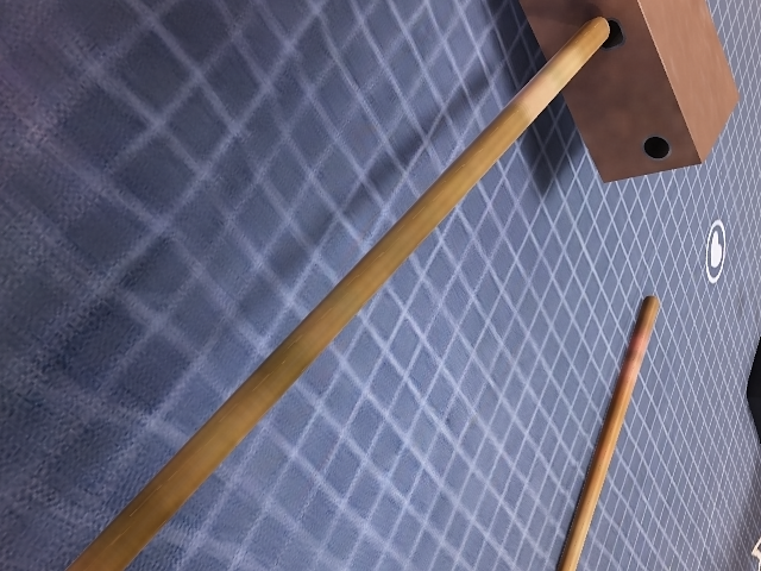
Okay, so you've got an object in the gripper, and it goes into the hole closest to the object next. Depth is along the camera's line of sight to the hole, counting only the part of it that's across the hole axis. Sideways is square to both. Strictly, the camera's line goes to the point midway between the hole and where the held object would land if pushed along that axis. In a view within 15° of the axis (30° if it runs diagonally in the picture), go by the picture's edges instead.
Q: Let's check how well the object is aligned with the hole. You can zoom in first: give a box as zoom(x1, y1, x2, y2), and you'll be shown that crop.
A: zoom(550, 0, 670, 120)
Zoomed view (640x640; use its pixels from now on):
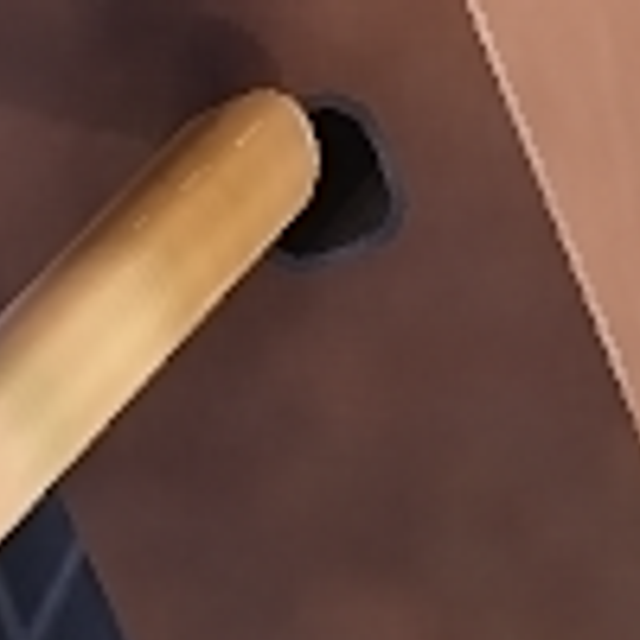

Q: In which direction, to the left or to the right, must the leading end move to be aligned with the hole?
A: right

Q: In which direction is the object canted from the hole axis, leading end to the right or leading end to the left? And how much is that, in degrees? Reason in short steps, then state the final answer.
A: Leading end at [269, 139]
30 mm back along its center line: [36, 386]
If it were straight, that would be at [43, 389]
The difference has a component of 7.6 px to the left
At about 19.88 px/mm, that's 7.6 / 19.88 = 0.4 mm
Its rear end leans asin(0.4 / 30) = 1° that way, so its leading end points to the right
Final answer: right, 1°

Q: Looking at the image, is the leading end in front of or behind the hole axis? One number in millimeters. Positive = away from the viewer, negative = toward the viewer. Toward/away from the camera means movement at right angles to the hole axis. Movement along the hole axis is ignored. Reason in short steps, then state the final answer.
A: Leading end at [269, 139], hole at [313, 183]
Gap along the axis ≈ 4.6 mm
Pushed straight in, it lands at [300, 104]
Its miss has a component of 51.6 px toward the viewer
Scale that way ≈ 17.16 px/mm
Offset = 51.6 / 17.16 = 3.0 mm
Final answer: -3.0
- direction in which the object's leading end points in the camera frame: [0.56, -0.62, 0.55]
